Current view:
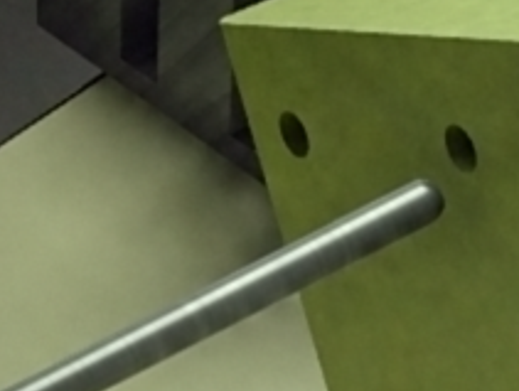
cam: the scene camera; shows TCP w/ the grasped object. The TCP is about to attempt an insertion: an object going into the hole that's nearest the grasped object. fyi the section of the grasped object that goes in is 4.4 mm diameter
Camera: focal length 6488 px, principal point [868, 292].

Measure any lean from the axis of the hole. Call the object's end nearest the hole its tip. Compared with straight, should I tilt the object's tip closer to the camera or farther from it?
Farther from the camera.
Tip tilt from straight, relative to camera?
9.3° toward the camera.
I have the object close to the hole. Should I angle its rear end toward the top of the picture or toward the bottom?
Top
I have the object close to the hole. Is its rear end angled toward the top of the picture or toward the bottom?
Bottom
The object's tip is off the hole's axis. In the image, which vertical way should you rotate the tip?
Down
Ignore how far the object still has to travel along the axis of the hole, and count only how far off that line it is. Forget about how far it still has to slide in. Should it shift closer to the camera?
Yes
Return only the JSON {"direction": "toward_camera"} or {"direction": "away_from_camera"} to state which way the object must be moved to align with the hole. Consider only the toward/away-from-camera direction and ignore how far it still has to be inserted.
{"direction": "toward_camera"}
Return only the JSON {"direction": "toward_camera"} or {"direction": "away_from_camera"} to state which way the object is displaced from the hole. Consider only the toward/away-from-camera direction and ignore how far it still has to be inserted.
{"direction": "away_from_camera"}
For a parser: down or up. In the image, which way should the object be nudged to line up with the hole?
up
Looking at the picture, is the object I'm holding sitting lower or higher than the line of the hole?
lower
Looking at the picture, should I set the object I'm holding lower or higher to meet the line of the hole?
higher
